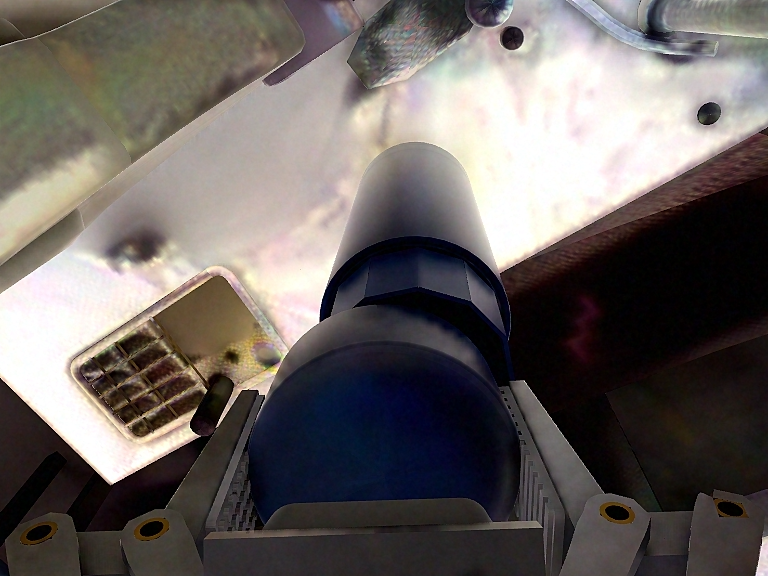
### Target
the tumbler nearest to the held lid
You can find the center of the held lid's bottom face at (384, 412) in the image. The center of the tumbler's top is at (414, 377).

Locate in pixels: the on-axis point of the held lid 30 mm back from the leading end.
(384, 468)
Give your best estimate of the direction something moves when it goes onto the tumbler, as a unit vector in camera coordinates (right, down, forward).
[0.05, -0.42, 0.91]
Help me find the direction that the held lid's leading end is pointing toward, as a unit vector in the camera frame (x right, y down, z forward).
[0.00, -0.24, 0.97]
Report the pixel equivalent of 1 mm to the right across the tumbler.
3.4
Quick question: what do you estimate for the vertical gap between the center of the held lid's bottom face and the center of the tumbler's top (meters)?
0.0082 m
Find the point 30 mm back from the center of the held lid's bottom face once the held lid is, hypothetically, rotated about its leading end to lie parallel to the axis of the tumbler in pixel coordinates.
(378, 487)
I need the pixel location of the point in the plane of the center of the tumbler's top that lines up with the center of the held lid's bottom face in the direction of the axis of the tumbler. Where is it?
(385, 396)
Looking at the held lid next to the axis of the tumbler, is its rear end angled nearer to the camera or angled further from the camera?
nearer
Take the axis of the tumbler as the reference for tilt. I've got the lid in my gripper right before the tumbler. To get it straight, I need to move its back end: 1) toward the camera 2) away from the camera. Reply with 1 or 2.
2
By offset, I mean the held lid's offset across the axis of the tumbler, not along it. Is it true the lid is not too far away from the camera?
No
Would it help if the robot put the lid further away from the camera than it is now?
No
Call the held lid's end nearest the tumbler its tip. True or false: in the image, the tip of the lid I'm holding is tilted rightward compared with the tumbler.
False
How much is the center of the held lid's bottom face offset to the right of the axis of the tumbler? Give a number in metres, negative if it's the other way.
-0.0083
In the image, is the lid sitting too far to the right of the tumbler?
No
